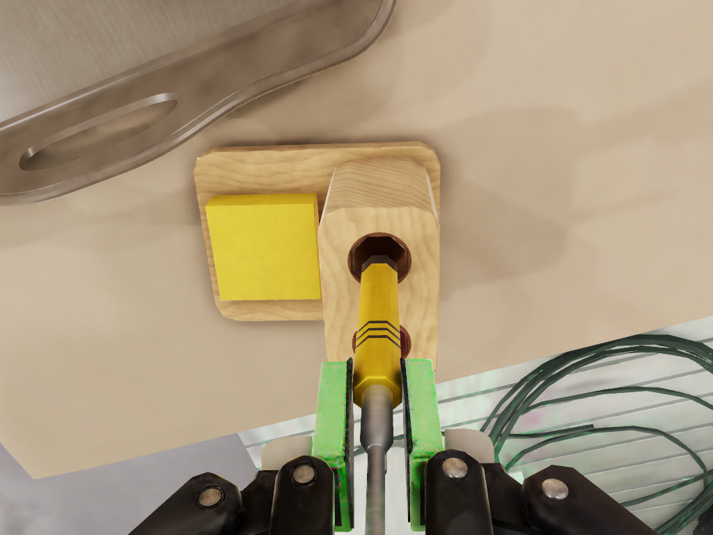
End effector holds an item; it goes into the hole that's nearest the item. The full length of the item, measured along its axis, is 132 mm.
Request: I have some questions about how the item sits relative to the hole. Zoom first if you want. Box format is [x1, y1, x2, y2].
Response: [330, 210, 470, 350]
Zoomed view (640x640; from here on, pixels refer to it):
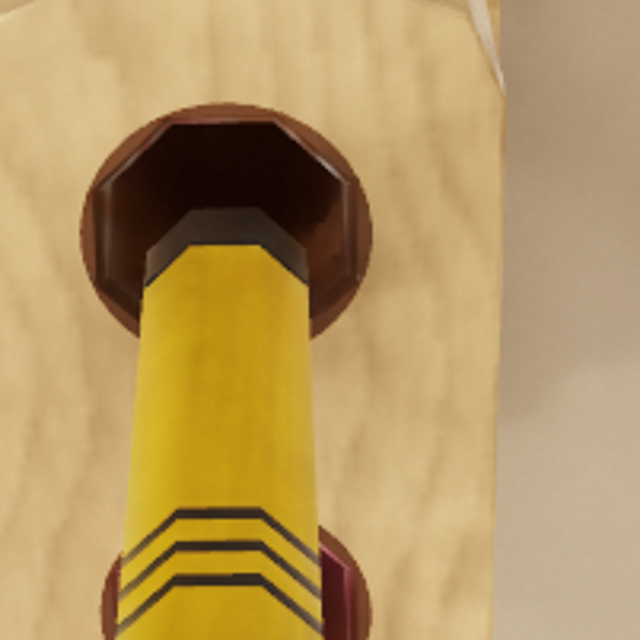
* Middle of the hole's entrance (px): (225, 236)
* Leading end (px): (227, 275)
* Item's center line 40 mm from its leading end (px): (222, 531)
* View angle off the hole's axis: 26.4°
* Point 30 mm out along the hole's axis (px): (222, 418)
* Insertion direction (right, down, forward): [0.04, -0.45, 0.89]
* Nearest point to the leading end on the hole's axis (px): (225, 258)
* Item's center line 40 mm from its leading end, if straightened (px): (223, 540)
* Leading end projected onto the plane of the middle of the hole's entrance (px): (227, 253)
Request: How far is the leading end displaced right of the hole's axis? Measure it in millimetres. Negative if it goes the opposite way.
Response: 0.2
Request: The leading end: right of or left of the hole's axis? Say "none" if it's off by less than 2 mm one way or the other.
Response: none
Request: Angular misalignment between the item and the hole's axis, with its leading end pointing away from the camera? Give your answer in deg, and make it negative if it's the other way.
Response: 1.0
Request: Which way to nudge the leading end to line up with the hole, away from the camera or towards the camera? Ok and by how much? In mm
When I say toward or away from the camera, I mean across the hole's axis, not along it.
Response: Towards, 1.5 mm
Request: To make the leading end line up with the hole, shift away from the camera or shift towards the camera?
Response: Towards
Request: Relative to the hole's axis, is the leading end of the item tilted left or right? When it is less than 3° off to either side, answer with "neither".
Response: neither
